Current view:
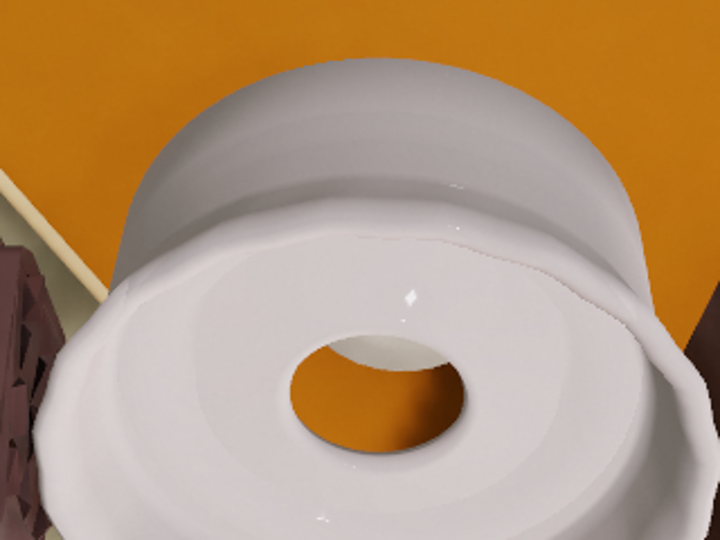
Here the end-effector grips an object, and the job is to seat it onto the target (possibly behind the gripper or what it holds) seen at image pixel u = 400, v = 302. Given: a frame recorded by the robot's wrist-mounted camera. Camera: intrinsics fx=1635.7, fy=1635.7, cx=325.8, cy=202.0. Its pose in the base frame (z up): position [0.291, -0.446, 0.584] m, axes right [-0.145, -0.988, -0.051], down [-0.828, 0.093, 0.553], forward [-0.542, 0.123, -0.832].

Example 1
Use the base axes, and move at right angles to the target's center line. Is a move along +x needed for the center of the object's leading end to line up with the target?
no
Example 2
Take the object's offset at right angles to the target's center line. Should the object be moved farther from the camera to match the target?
Yes
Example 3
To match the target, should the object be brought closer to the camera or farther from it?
Farther
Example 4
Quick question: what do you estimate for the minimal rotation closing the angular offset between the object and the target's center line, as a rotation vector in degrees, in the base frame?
[0, 3, 0]
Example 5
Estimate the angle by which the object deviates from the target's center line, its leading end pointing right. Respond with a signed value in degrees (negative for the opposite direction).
0
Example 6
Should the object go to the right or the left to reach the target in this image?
The right
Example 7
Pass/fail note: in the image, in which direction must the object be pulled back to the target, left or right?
Right
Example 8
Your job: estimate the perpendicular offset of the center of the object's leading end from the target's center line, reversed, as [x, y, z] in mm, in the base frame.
[-3.7, -1.2, 0.0]
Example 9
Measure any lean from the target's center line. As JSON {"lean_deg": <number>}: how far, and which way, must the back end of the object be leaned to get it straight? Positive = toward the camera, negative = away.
{"lean_deg": 3}
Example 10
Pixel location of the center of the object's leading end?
[380, 277]
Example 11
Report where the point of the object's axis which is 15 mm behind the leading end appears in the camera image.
[376, 407]
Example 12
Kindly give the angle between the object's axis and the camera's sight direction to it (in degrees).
39
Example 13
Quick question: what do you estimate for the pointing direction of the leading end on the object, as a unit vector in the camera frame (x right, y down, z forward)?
[0.05, -0.59, 0.80]
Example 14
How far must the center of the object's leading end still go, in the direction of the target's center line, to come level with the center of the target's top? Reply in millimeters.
1.3 mm
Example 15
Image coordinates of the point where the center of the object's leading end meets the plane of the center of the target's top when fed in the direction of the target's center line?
[380, 267]
